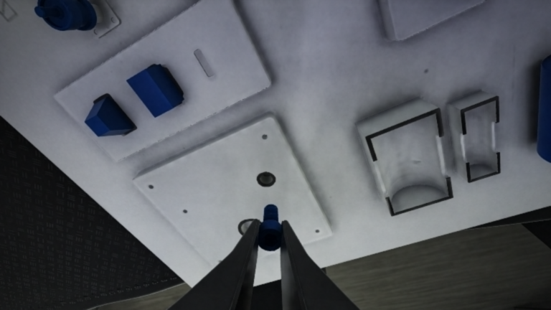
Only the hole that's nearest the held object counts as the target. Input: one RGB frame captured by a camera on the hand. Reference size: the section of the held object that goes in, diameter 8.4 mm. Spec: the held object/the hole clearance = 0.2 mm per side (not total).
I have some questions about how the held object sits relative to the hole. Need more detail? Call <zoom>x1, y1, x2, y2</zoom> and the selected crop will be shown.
<zoom>210, 150, 330, 270</zoom>
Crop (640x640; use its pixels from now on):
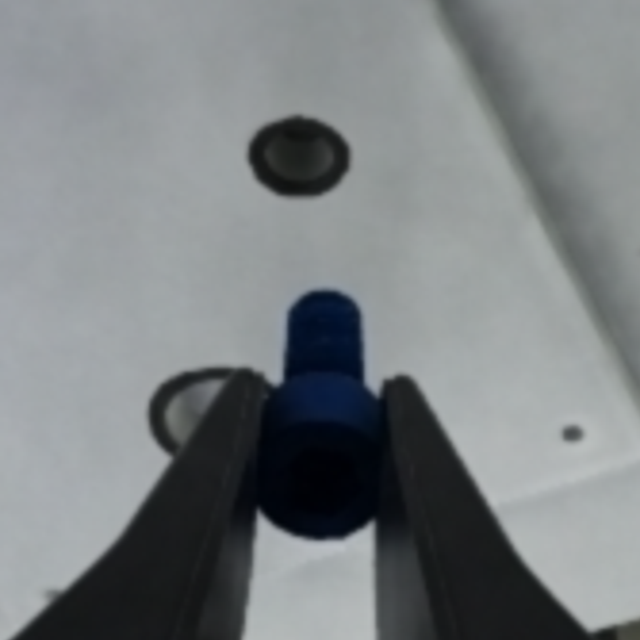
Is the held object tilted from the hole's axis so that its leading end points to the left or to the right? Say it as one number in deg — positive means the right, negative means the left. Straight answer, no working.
0
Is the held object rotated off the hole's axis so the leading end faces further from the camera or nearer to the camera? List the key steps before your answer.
If it were straight, the held object would be seen about 43° from end-on
It's seen about 30° from end-on
Its rear end leans 43 - 30 = 13° nearer to the camera, so its leading end points further from the camera
Answer: further
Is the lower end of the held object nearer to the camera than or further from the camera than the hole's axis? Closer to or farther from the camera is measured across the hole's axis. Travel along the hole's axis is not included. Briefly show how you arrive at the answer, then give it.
Leading end at [324, 320], hole at [299, 158]
Gap along the axis ≈ 25.8 mm
Pushed straight in, it lands at [332, 180]
Its miss has a component of 19.3 px further from the camera
Scale that way ≈ 6.31 px/mm
Offset = 19.3 / 6.31 = 3.1 mm
Answer: further
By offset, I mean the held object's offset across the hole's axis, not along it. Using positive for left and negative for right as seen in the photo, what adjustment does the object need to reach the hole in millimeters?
+4.5 mm
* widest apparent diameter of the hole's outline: 69 px
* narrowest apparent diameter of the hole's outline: 56 px
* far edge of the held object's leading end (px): [322, 353]
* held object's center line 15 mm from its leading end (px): [321, 398]
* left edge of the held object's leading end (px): [286, 317]
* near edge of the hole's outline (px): [301, 129]
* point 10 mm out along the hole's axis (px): [294, 207]
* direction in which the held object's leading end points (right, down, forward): [0.00, -0.29, 0.96]
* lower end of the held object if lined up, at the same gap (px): [285, 296]
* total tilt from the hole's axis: 13°
